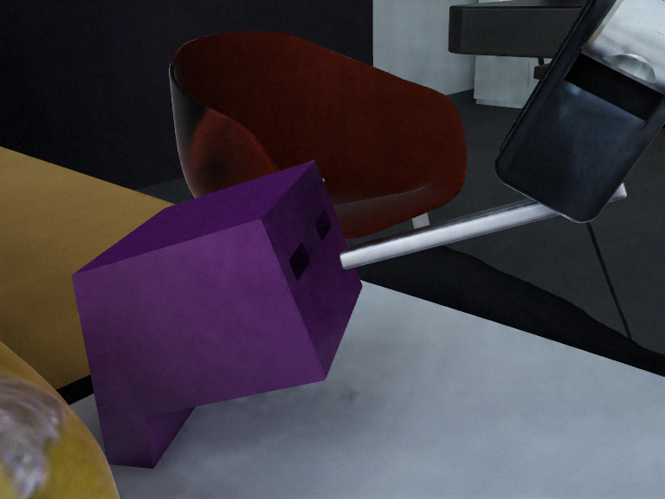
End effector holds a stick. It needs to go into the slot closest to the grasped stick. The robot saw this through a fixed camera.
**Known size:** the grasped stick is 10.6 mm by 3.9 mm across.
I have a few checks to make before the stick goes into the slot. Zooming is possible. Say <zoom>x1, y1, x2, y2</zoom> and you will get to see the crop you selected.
<zoom>210, 90, 550, 430</zoom>
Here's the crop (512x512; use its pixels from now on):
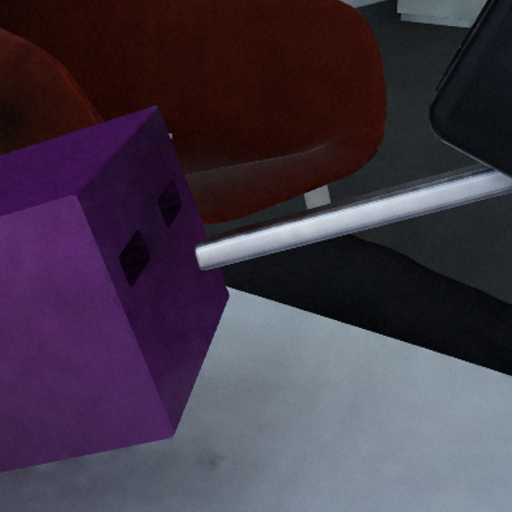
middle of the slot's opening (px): (134, 257)
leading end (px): (204, 253)
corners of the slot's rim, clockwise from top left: (138, 227), (150, 257), (130, 290), (117, 257)
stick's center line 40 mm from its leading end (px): (477, 182)
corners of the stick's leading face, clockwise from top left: (190, 247), (210, 234), (217, 258), (198, 272)
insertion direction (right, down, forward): [-0.92, 0.25, 0.32]
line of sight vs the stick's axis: 72°
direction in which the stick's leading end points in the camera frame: [-0.91, 0.24, 0.33]
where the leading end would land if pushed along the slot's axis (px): (139, 270)
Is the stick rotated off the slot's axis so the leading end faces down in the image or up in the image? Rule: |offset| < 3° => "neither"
neither
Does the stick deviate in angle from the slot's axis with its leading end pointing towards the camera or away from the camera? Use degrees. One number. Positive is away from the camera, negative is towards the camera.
1
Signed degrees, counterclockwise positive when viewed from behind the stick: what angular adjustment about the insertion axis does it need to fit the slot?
+13
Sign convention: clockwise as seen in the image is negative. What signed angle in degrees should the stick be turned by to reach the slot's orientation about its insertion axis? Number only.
13
